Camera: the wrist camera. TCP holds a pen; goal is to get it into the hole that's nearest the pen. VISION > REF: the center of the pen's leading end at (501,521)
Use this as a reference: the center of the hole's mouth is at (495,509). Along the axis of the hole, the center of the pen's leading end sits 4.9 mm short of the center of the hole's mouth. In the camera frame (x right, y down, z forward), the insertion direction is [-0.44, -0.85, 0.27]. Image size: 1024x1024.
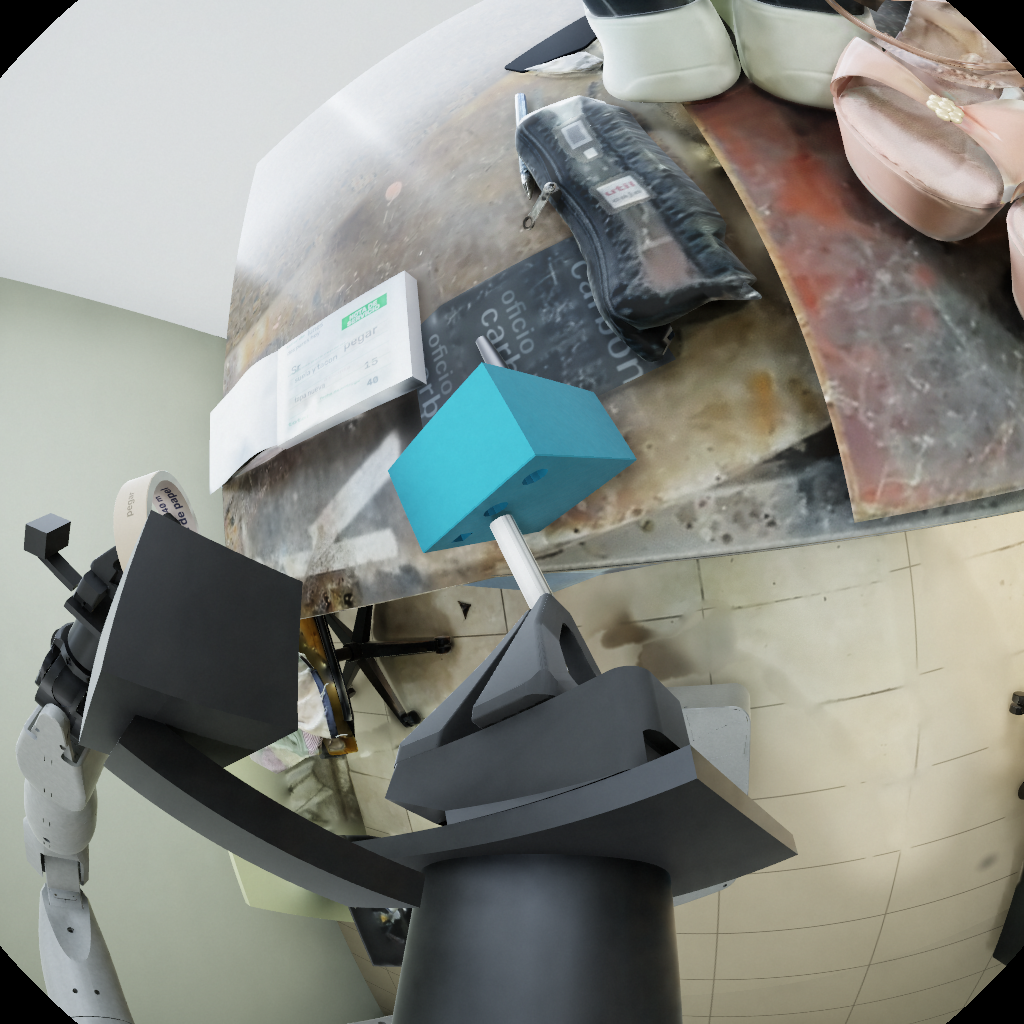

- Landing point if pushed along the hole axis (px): (495,510)
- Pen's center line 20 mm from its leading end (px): (523,564)
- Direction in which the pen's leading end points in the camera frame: [-0.43, -0.82, 0.38]
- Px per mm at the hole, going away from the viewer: 0.7
